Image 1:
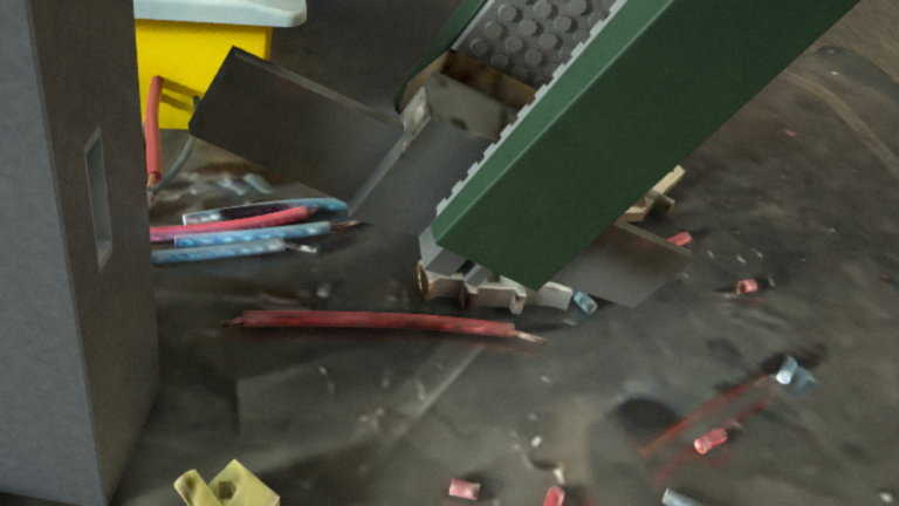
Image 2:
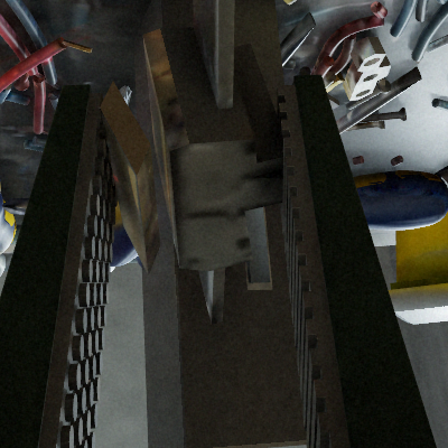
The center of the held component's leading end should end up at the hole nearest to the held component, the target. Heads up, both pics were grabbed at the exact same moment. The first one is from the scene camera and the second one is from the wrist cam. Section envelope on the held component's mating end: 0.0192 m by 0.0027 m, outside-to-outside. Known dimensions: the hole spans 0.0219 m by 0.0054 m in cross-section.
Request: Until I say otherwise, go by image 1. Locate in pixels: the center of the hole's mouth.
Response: (99, 202)

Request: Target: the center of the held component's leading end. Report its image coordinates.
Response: (208, 90)

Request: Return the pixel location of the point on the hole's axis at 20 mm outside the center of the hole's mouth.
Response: (227, 226)

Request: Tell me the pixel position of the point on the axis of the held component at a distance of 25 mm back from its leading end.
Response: (347, 147)

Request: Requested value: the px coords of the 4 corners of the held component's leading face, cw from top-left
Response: (232, 44), (231, 54), (185, 133), (187, 123)

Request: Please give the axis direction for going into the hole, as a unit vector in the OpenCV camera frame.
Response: [-0.98, -0.18, -0.04]

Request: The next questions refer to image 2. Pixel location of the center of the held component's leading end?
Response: (207, 285)

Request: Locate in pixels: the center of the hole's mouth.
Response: (255, 235)

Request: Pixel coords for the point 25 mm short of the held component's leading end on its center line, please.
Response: (206, 213)

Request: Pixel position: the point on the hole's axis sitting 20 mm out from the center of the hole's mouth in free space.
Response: (283, 214)

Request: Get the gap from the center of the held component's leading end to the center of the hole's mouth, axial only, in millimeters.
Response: 12.4

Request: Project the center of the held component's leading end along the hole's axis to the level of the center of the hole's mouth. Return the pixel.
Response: (193, 295)

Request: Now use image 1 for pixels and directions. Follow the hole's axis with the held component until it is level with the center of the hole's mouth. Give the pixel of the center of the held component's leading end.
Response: (130, 75)

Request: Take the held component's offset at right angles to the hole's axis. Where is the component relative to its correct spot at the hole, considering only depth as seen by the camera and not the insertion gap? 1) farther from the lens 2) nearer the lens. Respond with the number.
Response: 1

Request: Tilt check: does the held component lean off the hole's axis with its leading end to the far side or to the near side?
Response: near side

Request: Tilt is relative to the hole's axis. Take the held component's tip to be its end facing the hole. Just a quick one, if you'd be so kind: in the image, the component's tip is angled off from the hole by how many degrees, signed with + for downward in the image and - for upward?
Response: -10°

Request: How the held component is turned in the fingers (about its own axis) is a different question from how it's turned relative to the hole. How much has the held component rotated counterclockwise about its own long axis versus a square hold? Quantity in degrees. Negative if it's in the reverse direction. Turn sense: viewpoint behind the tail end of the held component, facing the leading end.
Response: +11

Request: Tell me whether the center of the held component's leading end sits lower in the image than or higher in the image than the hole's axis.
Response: higher

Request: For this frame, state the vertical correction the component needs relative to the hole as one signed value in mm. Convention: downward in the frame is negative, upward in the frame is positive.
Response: -20.3 mm

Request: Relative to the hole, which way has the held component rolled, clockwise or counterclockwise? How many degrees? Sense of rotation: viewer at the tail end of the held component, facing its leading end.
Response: 5° counterclockwise

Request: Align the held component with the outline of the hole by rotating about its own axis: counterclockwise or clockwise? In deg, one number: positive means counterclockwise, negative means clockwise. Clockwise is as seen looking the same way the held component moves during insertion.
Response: -5
